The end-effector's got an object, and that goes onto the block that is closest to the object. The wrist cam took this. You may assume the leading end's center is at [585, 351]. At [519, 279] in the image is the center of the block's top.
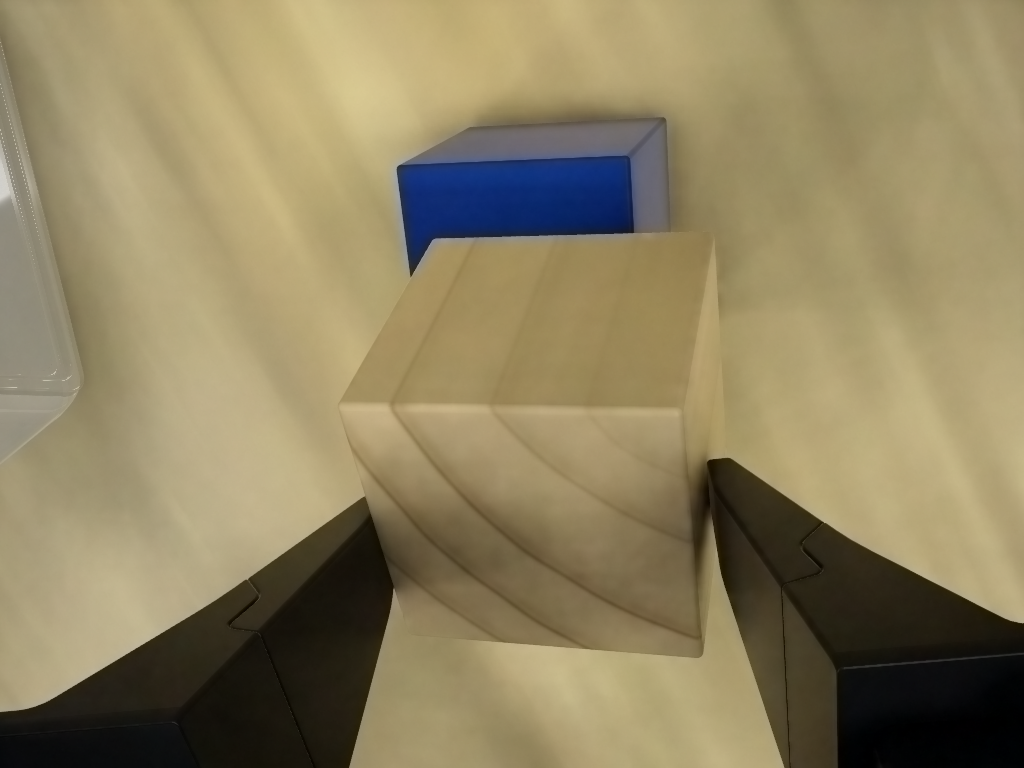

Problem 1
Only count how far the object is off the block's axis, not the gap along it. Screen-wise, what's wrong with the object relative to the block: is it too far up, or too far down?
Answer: It's too far down on the screen.

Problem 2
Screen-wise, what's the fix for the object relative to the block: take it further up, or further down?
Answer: Take it further up on the screen.

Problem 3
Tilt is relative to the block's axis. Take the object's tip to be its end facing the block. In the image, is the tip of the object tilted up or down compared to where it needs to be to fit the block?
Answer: up

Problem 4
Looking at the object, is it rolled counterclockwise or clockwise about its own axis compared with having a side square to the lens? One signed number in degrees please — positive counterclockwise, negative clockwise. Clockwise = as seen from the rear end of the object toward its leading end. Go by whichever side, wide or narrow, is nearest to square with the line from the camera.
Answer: 20.8

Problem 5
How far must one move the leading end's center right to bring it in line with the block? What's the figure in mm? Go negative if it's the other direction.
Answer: -21

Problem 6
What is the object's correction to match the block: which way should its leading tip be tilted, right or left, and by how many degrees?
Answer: Right, 2.2 degrees

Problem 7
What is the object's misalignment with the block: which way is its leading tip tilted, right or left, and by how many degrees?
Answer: Left, 2.2 degrees
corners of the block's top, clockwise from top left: [393, 164], [630, 154], [642, 392], [422, 387]
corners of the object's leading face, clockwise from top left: [431, 236], [714, 228], [727, 458], [480, 451]
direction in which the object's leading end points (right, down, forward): [0.23, -0.60, 0.77]

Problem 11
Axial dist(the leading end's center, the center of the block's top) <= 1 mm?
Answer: no
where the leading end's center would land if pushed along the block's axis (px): [614, 304]
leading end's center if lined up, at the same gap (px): [478, 322]
